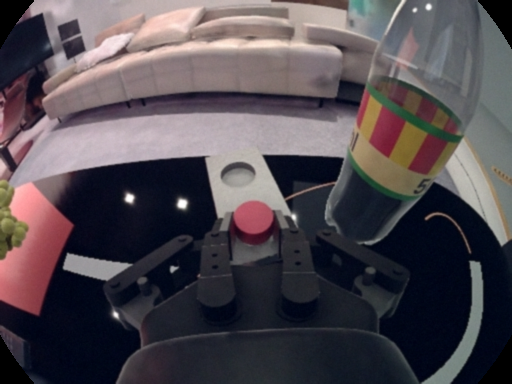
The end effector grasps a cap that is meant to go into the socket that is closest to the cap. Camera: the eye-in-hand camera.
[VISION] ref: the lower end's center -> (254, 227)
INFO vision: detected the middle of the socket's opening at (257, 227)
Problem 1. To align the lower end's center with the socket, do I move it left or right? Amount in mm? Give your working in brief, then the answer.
Lower end at (254, 227), socket at (257, 227)
Gap along the axis ≈ 10.9 mm
Pushed straight in, it lands at (254, 233)
Its miss has a component of 3.0 px left
Scale that way ≈ 1.23 px/mm
Offset = 3.0 / 1.23 = 2.4 mm
=> right, 2.4 mm
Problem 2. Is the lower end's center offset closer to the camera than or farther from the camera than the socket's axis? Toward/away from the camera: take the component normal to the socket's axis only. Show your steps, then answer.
Lower end at (254, 227), socket at (257, 227)
Gap along the axis ≈ 10.9 mm
Pushed straight in, it lands at (254, 233)
Its miss has a component of 6.3 px closer to the camera
Scale that way ≈ 1.07 px/mm
Offset = 6.3 / 1.07 = 5.9 mm
=> closer
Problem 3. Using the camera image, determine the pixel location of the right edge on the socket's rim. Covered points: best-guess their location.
(278, 225)
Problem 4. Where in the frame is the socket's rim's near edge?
(258, 247)
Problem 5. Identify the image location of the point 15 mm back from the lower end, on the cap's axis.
(253, 217)
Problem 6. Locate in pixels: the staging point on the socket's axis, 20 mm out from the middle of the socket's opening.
(256, 214)
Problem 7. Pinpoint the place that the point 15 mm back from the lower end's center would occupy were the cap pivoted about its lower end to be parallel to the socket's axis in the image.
(253, 216)
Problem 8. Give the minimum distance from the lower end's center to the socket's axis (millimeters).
6.3 mm
